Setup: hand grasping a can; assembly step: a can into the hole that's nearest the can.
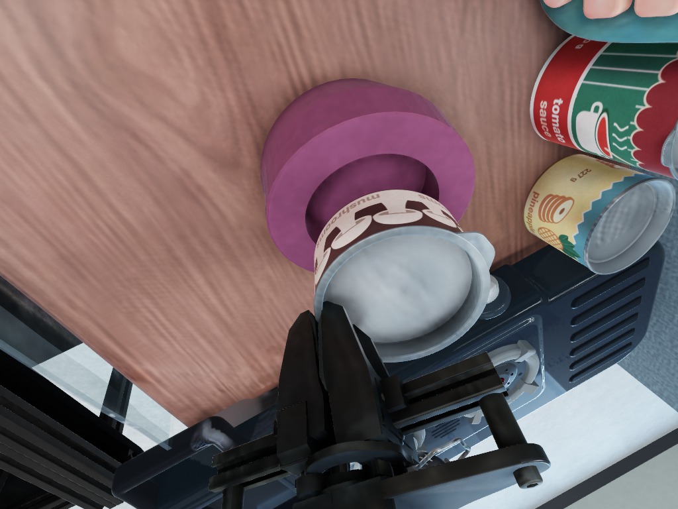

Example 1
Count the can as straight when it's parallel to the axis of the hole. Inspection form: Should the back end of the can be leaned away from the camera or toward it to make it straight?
The back end should be leaned 16.5° away from the camera.
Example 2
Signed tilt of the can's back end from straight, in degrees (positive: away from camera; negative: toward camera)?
-16.5°
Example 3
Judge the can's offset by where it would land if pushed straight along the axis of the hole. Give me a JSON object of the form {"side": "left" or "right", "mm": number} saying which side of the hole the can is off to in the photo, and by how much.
{"side": "left", "mm": 1}
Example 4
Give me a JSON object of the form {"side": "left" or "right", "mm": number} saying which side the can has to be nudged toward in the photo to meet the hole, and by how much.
{"side": "right", "mm": 1}
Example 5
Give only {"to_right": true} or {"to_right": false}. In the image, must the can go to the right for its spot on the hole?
{"to_right": true}
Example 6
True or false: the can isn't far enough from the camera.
False
